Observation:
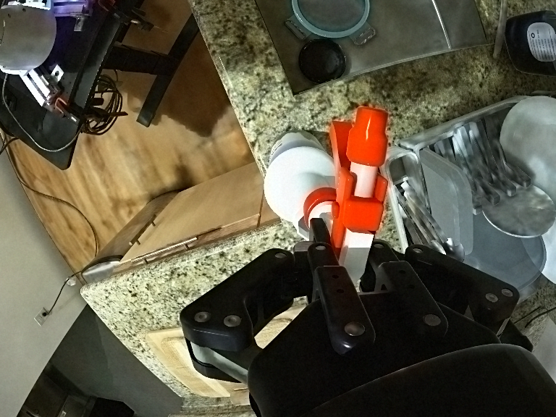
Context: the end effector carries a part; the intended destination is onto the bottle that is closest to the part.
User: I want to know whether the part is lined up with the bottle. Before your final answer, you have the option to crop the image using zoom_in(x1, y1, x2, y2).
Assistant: zoom_in(250, 150, 420, 320)
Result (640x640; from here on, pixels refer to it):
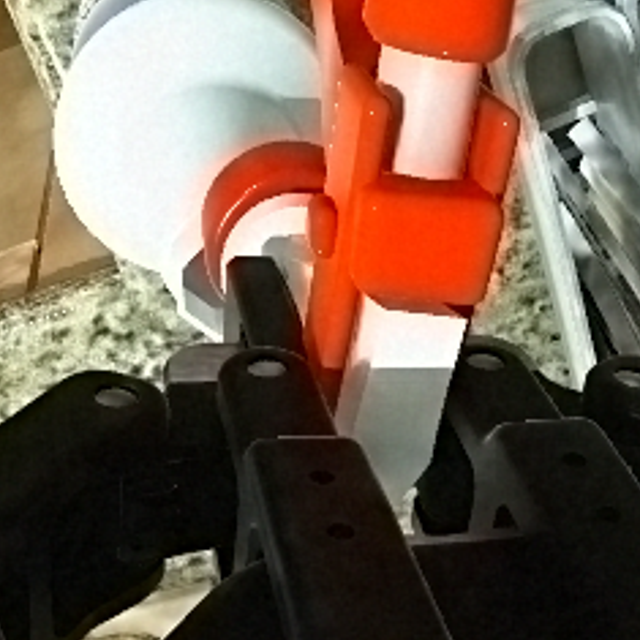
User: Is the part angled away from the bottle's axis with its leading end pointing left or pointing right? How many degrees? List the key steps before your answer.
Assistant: Leading end at (285,219)
50 mm back along its center line: (329,358)
If it were straight, that would be at (332,354)
The difference has a component of 3.5 px left
At about 6.55 px/mm, that's 3.5 / 6.55 = 0.5 mm
Its tail end leans asin(0.5 / 50) = 1° that way, so its leading end points right
So: Right, 1 degree
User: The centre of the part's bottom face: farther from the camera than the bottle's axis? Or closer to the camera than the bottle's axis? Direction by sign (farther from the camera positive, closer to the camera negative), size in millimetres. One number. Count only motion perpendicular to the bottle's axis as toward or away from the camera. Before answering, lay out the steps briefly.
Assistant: Leading end at (285,219), bottle at (238,285)
Gap along the axis ≈ 5.1 mm
Pushed straight on, it lands at (281,209)
Its miss has a component of 60.9 px closer to the camera
Scale that way ≈ 4.45 px/mm
Offset = 60.9 / 4.45 = 13.7 mm
So: -13.7
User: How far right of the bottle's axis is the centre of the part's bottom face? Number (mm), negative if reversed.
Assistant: +12.5
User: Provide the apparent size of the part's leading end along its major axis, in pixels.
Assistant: 169 px
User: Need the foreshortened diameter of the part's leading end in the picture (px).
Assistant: 151 px
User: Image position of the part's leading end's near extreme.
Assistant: (264,143)
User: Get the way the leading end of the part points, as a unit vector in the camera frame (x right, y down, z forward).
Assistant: [0.01, -0.42, 0.91]
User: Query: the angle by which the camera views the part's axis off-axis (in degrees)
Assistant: 26 degrees
